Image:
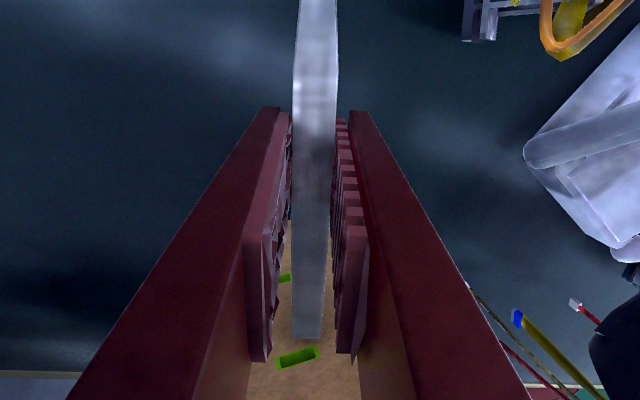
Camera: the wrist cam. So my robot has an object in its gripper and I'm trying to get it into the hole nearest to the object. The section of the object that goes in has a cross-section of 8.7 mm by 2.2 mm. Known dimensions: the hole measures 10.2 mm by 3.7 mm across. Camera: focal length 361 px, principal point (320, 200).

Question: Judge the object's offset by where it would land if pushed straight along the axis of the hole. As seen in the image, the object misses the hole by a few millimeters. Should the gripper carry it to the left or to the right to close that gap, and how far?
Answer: To the left, 3.7 mm
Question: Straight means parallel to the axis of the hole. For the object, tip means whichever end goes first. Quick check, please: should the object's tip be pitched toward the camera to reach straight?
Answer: Yes
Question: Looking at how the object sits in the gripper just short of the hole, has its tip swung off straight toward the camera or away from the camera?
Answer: Its tip has swung 3° away from the camera.
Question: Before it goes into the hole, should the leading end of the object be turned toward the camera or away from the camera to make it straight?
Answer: toward
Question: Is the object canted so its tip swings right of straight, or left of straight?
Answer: Left
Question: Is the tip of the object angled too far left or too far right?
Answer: Too far left
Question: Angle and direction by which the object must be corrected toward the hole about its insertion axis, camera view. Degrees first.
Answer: 15° counterclockwise
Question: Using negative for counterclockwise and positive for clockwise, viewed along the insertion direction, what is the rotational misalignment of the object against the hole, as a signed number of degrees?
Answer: +15°
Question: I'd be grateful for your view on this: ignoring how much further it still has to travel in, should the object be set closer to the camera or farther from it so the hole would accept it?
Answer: closer
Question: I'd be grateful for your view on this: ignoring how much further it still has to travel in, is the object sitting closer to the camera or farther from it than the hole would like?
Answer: farther
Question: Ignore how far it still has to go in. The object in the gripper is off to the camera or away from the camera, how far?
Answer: Away from the camera, 5.5 mm.
